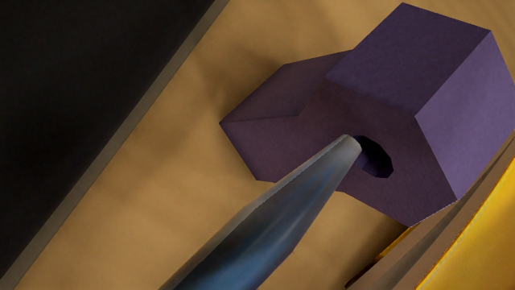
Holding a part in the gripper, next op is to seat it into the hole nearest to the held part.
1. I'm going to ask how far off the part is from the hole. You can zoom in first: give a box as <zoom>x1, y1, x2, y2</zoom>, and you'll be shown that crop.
<zoom>160, 10, 440, 290</zoom>
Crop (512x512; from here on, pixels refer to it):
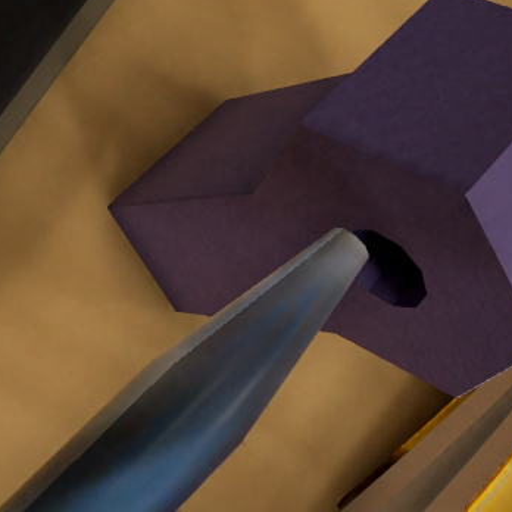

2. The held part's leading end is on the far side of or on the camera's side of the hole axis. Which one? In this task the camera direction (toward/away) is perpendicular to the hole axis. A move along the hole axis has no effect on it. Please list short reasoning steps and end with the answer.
Leading end at [350, 244], hole at [383, 269]
Gap along the axis ≈ 4.0 mm
Pushed straight in, it lands at [377, 215]
Its miss has a component of 36.5 px towards the camera
Scale that way ≈ 6.26 px/mm
Offset = 36.5 / 6.26 = 5.8 mm
So: Camera's side

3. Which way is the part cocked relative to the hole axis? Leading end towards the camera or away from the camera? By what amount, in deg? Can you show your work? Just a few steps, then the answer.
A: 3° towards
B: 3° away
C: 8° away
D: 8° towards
If it were straight, the part would be seen about 57° from end-on
It's seen about 65° from end-on
Its tail end leans 65 - 57 = 8° away from the camera, so its leading end points towards the camera
So: D
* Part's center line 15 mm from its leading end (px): [235, 366]
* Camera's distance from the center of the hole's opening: 10.4 cm
